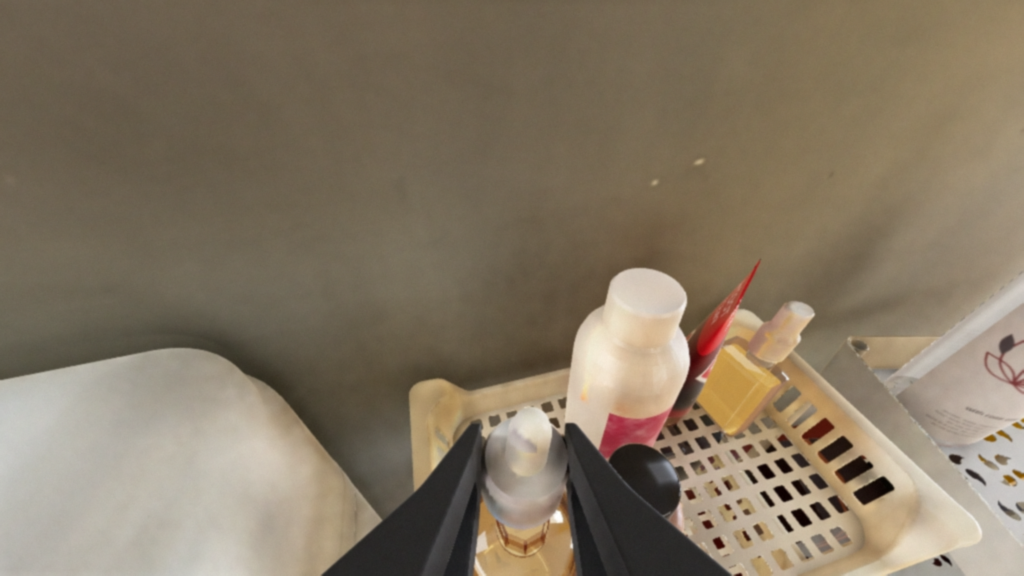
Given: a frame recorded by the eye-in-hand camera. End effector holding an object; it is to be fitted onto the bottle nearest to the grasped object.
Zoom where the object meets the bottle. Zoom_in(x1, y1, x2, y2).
zoom_in(400, 346, 630, 576)
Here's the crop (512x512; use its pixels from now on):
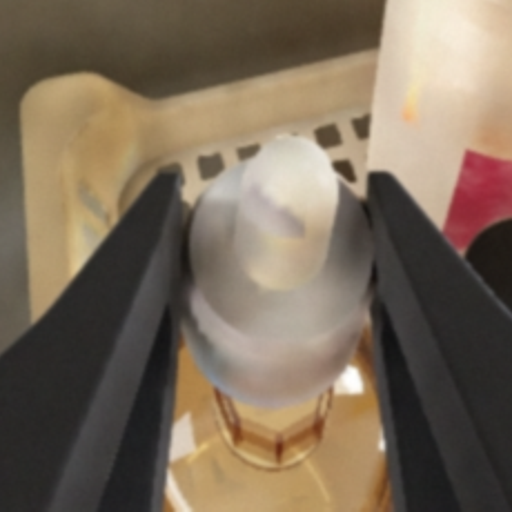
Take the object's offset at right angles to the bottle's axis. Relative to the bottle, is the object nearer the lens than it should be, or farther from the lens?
Nearer
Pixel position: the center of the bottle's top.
[273, 368]
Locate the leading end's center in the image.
[271, 300]
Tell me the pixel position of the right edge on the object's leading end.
[364, 301]
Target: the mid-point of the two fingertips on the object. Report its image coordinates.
[273, 208]
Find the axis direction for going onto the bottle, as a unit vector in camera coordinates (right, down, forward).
[0.02, 0.75, 0.66]
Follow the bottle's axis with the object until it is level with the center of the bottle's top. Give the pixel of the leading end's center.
[272, 380]
